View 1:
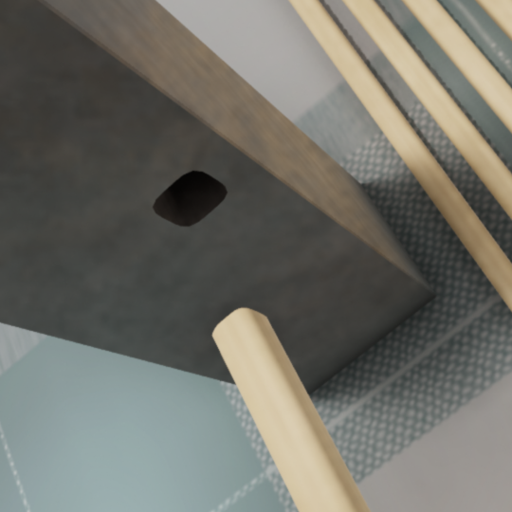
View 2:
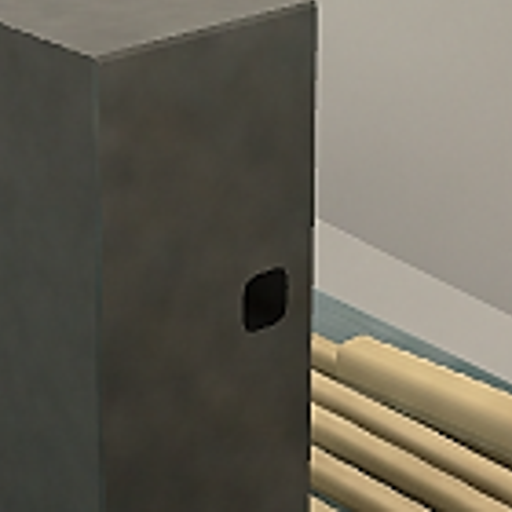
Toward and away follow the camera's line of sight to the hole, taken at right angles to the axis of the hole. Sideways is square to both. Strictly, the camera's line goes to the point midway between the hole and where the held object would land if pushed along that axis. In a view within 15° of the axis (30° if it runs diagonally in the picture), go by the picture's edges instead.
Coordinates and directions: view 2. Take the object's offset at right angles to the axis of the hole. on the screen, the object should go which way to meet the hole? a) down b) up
b
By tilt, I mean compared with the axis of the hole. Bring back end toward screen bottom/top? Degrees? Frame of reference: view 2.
Toward screen bottom, 3°
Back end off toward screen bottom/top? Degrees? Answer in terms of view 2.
Toward screen top, 3°
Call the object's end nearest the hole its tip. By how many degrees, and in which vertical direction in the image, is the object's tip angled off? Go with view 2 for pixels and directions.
3° down
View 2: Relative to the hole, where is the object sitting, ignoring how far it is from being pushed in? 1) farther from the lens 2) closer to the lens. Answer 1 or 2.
2
